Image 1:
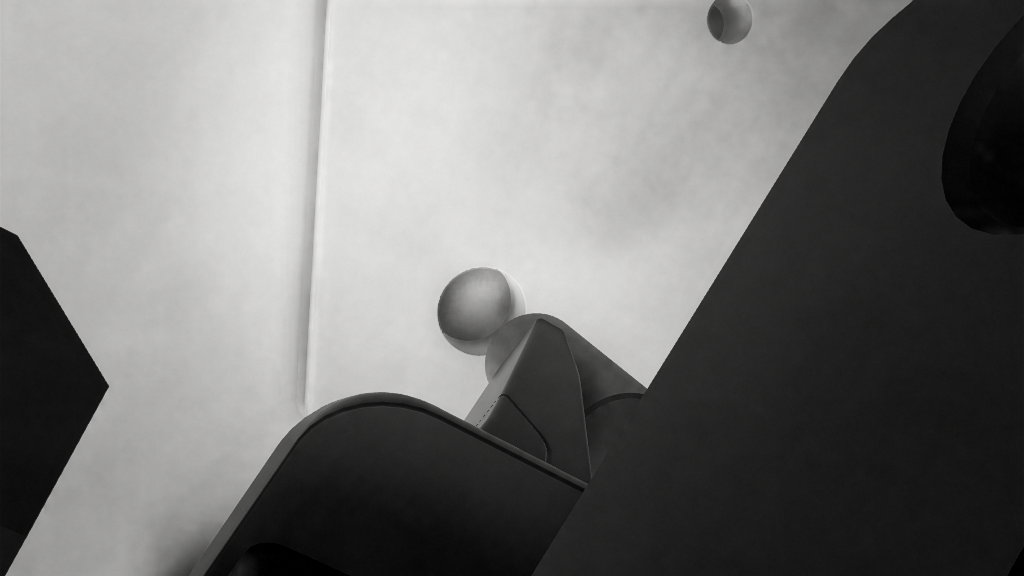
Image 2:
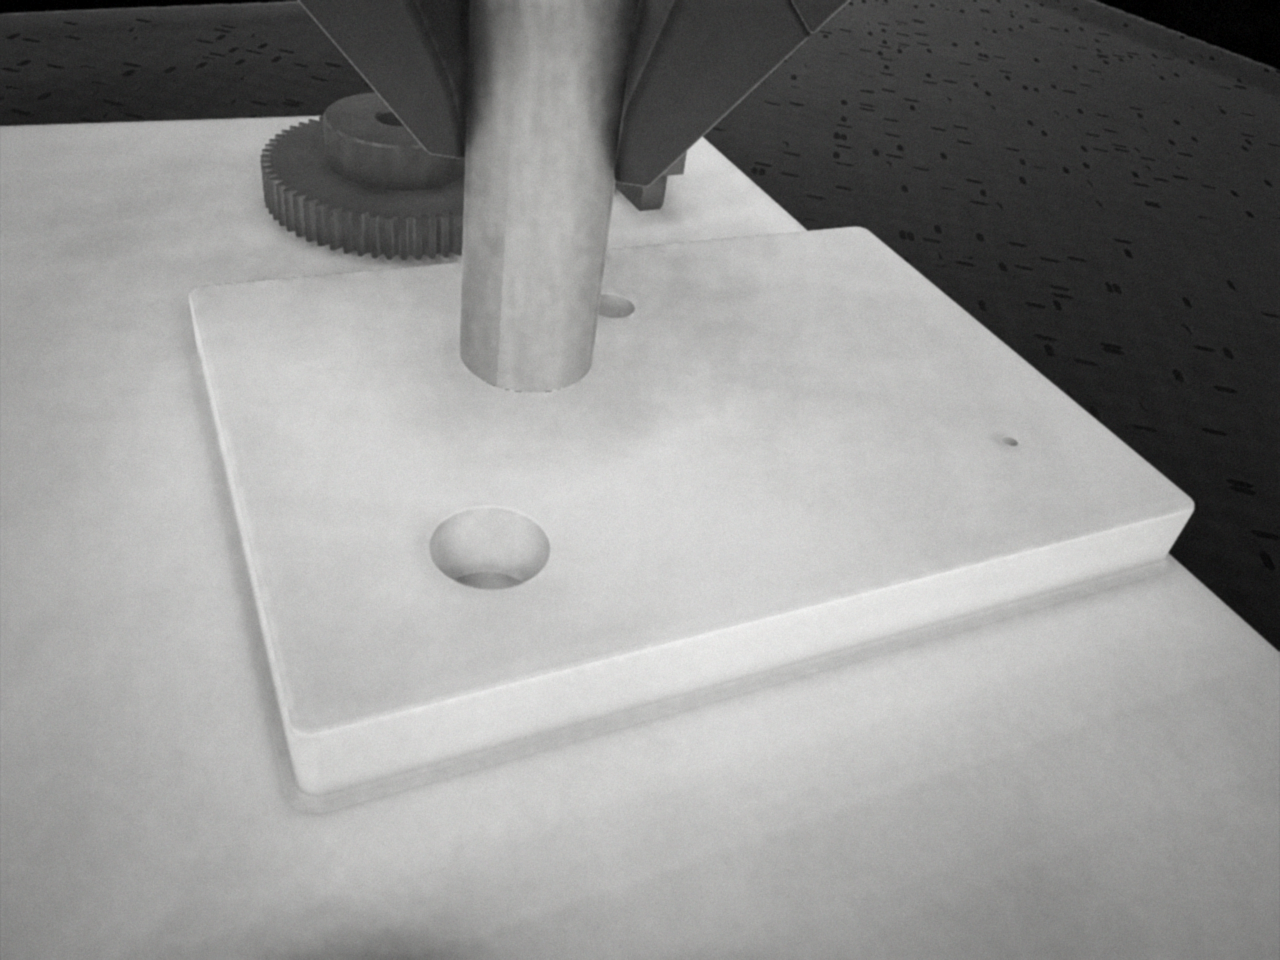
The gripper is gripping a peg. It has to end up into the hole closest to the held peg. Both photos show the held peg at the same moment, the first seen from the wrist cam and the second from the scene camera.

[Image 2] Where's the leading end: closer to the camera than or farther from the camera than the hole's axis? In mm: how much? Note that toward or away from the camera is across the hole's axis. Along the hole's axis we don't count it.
1 mm closer

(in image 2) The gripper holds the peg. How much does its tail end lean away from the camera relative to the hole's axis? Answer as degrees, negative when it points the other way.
-1

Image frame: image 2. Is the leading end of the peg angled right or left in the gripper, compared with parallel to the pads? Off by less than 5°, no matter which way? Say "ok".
ok

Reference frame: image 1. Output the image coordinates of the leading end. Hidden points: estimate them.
x=533, y=361

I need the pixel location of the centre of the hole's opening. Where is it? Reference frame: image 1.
x=482, y=311

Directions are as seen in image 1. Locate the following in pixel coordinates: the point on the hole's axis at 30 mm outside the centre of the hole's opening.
x=515, y=343

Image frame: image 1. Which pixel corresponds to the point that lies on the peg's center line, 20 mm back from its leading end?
x=564, y=394

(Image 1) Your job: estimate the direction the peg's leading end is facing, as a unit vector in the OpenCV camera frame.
[-0.21, -0.17, 0.96]

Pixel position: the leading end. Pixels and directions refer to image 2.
x=526, y=356

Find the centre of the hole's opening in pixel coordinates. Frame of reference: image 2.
x=490, y=545

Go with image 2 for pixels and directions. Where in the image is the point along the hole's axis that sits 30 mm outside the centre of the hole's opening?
x=499, y=369

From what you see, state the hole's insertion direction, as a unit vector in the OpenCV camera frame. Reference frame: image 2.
[-0.13, 0.77, 0.63]

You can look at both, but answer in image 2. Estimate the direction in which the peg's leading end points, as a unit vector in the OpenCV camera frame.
[-0.14, 0.76, 0.64]

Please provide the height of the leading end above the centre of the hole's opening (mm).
33

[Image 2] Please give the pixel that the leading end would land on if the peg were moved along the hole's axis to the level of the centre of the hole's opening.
x=512, y=552

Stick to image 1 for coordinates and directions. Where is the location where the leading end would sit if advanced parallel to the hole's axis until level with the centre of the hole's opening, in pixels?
x=494, y=323

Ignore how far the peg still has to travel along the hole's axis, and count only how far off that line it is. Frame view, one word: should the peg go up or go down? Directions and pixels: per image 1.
up

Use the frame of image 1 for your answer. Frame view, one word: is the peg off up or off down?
down
